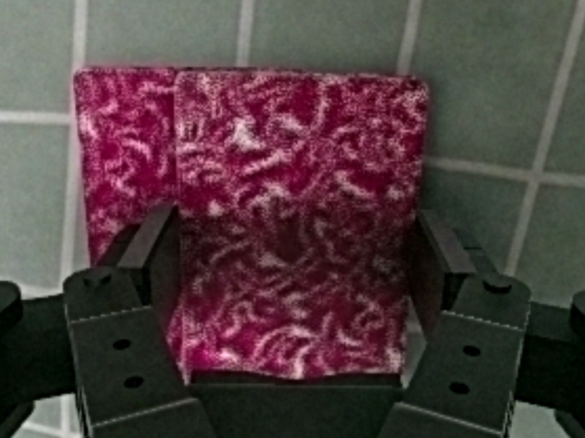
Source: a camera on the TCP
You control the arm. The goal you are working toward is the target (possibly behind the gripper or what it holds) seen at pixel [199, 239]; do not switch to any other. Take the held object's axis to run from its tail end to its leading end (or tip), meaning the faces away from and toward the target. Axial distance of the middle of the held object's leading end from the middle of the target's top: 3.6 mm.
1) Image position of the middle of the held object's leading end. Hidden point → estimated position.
[295, 246]

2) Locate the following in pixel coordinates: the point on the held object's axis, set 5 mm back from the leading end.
[295, 254]

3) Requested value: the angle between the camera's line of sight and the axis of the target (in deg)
26°

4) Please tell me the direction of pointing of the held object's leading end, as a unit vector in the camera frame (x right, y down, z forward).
[0.00, -0.29, 0.96]

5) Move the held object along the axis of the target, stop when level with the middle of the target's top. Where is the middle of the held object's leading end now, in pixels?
[296, 240]

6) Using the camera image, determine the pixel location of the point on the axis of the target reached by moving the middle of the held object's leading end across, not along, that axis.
[197, 245]

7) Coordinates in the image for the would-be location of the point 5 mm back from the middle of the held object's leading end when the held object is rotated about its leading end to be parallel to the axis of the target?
[295, 255]

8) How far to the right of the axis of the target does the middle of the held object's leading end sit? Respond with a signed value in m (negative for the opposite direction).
0.0246

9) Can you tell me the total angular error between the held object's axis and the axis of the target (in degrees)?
1°
